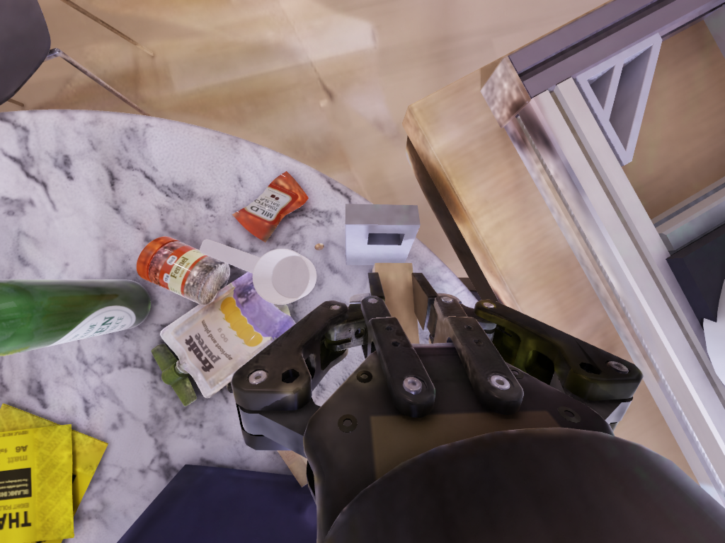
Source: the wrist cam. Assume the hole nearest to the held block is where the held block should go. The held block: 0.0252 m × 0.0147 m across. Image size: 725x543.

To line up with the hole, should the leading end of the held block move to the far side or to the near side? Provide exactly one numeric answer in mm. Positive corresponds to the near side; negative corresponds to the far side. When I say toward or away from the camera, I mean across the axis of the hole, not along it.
-1.6
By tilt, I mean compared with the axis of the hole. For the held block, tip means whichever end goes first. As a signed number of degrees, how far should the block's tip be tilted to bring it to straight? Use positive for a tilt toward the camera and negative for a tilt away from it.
-9°
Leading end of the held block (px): (391, 266)
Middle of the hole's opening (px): (385, 239)
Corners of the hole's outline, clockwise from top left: (368, 233), (405, 233), (401, 245), (367, 244)
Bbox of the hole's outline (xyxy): [367, 233, 405, 245]
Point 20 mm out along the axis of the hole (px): (387, 263)
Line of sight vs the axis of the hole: 57°
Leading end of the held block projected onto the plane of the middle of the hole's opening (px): (389, 237)
